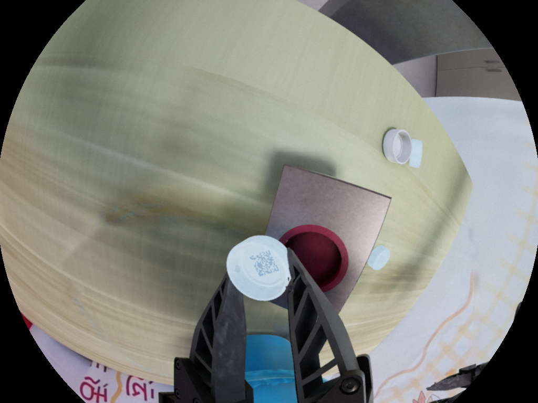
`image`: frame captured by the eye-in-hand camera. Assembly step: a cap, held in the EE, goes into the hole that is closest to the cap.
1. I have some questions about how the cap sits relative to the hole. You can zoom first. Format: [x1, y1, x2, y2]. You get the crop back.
[180, 130, 400, 350]
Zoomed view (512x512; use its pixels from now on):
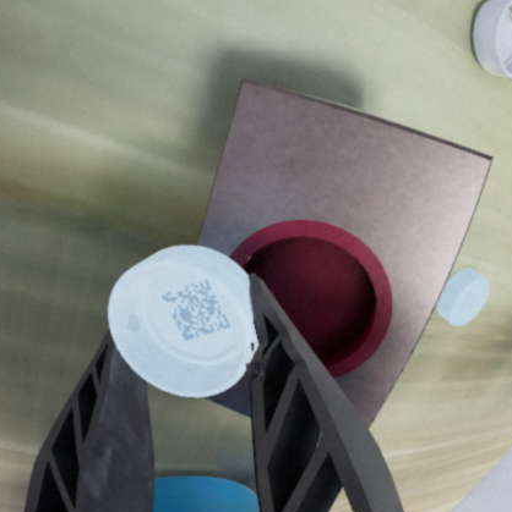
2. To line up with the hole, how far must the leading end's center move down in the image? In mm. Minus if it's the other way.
2.1
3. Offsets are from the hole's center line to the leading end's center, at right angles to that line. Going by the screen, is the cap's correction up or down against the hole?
The correction is down on the screen.
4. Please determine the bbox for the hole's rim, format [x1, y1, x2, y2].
[232, 236, 376, 369]
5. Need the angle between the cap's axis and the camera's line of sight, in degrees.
33°
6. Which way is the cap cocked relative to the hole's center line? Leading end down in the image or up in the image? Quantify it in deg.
up, 1°
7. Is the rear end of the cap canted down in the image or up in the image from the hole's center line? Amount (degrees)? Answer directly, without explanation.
down, 1°
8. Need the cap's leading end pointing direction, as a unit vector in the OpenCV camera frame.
[0.35, -0.11, 0.93]
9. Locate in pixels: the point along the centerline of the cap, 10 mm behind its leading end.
[179, 328]
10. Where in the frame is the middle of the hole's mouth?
[302, 307]
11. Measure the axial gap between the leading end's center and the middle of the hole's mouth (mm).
13.6 mm
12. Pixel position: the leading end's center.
[197, 309]
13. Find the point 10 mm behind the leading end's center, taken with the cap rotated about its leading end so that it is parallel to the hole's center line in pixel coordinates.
[179, 327]
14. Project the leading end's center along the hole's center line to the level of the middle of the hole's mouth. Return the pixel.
[217, 289]
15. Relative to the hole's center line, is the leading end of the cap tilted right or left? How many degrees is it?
left, 1°
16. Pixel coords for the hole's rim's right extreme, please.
[375, 313]
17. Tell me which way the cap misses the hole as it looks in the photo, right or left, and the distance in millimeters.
Left, 22.1 millimeters
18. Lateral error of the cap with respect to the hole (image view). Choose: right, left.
Left
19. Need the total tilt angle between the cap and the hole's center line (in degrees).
1°
